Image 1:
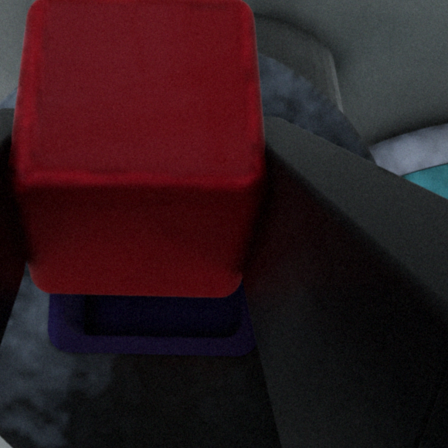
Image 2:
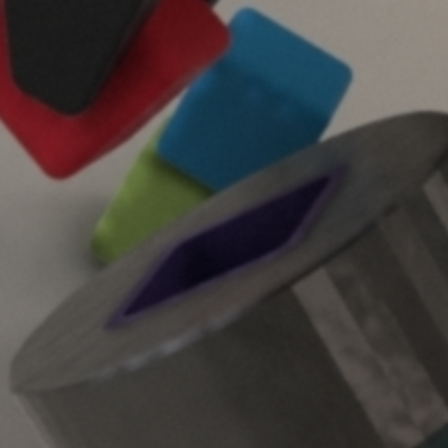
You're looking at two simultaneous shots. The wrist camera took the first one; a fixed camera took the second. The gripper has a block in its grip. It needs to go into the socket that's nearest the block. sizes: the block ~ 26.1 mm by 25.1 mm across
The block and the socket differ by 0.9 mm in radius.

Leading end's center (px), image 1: (136, 207)
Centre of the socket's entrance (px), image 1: (152, 244)
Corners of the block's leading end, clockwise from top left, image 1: (49, 124), (227, 127), (237, 302), (33, 297)
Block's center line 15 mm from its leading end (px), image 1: (137, 142)
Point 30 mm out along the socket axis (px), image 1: (125, 191)
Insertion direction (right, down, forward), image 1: [0.16, 0.31, 0.94]
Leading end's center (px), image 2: (149, 114)
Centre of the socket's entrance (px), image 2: (228, 245)
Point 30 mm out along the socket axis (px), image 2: (119, 62)
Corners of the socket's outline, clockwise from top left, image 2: (178, 243), (335, 171), (284, 247), (117, 321)
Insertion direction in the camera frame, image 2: [0.51, 0.85, 0.13]
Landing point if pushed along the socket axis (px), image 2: (227, 245)
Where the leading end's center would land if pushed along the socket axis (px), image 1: (154, 242)

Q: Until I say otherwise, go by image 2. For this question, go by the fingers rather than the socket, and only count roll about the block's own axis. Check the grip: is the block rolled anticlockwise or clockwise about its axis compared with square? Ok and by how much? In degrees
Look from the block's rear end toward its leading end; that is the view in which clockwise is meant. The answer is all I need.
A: 1° anticlockwise

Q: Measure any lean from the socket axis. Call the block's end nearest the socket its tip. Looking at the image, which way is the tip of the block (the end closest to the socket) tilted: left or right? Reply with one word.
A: right

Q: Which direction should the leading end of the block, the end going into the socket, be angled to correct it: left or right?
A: left

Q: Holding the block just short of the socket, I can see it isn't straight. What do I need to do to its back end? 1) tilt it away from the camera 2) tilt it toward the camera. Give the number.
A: 2

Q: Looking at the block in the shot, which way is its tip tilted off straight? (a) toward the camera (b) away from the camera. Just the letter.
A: a

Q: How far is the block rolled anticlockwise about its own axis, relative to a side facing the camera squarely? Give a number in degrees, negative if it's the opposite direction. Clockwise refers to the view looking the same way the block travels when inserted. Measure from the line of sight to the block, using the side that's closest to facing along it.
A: -26

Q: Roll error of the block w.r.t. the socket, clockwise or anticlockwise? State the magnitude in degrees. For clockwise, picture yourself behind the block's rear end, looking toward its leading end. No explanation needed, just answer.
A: 1° anticlockwise

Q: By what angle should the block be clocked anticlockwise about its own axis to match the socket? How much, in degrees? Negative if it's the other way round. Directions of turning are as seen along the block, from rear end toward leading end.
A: -1
